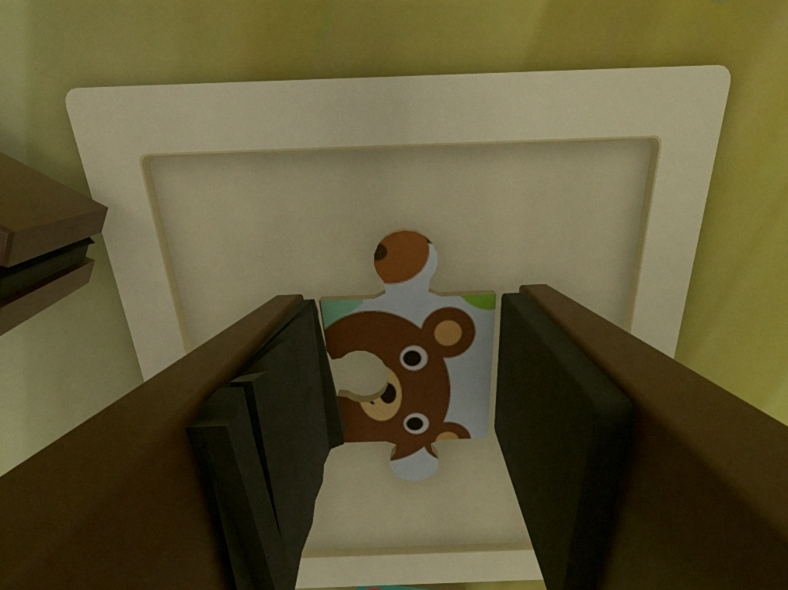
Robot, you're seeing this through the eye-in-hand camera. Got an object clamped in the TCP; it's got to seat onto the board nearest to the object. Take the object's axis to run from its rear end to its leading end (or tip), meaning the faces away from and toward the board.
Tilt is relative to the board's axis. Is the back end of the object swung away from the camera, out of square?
Yes

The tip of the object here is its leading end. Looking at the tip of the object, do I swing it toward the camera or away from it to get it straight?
Away

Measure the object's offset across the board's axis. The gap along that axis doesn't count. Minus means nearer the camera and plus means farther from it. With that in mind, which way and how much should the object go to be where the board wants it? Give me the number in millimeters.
+6 mm
